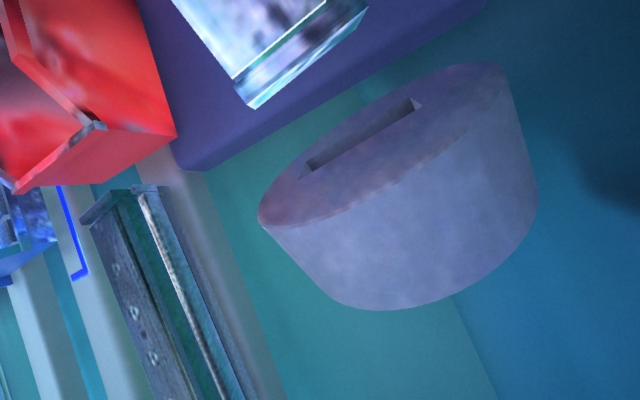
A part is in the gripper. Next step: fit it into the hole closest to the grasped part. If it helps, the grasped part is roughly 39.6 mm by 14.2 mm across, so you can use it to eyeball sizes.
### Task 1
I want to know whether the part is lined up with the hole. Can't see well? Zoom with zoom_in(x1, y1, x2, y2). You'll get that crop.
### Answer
zoom_in(190, 0, 470, 280)
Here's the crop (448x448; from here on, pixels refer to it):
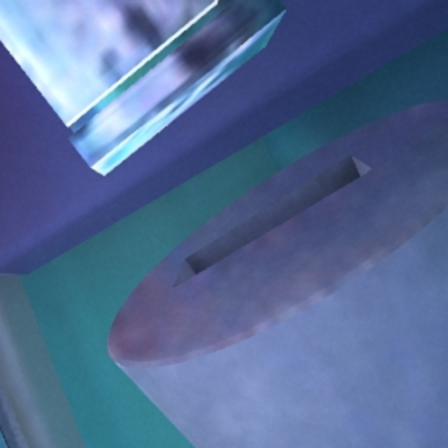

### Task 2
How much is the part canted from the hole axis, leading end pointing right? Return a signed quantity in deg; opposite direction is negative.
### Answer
2

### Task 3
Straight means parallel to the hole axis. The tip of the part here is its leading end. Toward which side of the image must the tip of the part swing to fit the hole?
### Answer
Left

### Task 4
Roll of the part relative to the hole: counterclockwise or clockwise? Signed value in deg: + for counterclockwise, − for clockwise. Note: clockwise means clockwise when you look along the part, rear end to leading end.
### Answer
18

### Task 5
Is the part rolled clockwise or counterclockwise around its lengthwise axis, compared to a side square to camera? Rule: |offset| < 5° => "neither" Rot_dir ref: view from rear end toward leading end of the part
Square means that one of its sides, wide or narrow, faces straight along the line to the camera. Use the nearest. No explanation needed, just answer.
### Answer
counterclockwise

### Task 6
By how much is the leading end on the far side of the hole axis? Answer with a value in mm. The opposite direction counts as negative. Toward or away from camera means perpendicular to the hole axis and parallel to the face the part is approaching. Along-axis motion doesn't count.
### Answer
-0.6

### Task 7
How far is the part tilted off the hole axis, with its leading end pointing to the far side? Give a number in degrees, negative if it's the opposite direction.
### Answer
-6

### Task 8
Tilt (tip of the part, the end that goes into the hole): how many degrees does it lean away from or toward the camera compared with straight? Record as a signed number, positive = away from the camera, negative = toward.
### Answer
-6°
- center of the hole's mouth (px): (260, 222)
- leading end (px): (184, 101)
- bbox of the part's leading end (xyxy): [89, 6, 288, 175]
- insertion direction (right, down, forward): [0.56, 0.74, 0.37]
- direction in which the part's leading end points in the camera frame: [0.59, 0.76, 0.27]
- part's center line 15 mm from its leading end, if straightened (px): (130, 13)
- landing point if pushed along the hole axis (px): (259, 224)
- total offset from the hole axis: 0.7 mm
